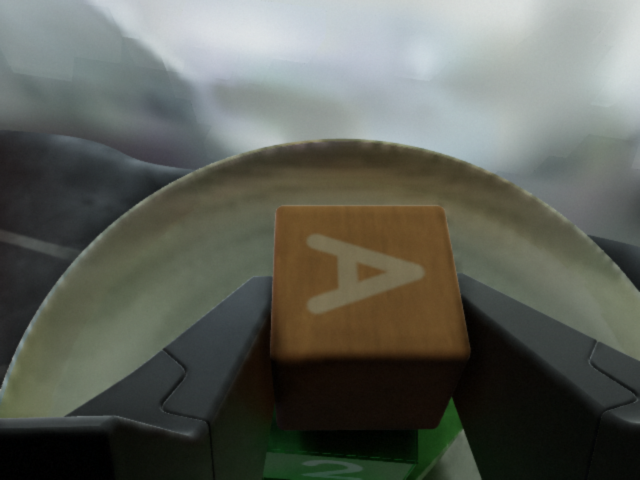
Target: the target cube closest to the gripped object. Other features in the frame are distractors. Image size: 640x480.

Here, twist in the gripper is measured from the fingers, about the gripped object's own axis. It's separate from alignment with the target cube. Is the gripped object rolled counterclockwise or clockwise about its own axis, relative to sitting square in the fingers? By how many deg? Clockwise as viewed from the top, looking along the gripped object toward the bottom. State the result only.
1 deg clockwise

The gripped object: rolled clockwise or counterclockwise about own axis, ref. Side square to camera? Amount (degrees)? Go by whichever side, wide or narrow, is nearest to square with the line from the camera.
10 deg counterclockwise

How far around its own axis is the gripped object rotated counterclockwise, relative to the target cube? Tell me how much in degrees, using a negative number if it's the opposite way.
5

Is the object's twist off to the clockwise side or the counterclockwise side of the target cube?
counterclockwise

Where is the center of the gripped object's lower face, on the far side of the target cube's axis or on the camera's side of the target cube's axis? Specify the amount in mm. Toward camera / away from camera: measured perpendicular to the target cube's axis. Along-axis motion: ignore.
2.9 mm to the far side

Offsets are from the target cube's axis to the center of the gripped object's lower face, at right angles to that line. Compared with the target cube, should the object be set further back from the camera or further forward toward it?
Further forward

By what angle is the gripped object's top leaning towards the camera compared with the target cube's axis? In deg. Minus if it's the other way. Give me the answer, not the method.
-7

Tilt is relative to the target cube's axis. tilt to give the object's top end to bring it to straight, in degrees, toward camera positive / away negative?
+7°

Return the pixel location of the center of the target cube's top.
(338, 375)

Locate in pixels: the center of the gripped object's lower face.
(354, 358)

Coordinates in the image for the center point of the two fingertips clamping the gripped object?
(346, 303)

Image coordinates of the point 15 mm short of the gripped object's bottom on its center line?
(359, 318)

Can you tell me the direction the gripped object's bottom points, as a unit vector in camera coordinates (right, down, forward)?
[-0.02, 0.61, 0.79]

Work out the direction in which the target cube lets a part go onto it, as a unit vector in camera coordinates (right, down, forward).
[-0.01, 0.51, 0.86]

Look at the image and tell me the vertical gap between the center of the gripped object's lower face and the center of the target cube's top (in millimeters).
2.7

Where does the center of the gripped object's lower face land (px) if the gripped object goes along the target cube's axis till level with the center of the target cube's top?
(353, 363)
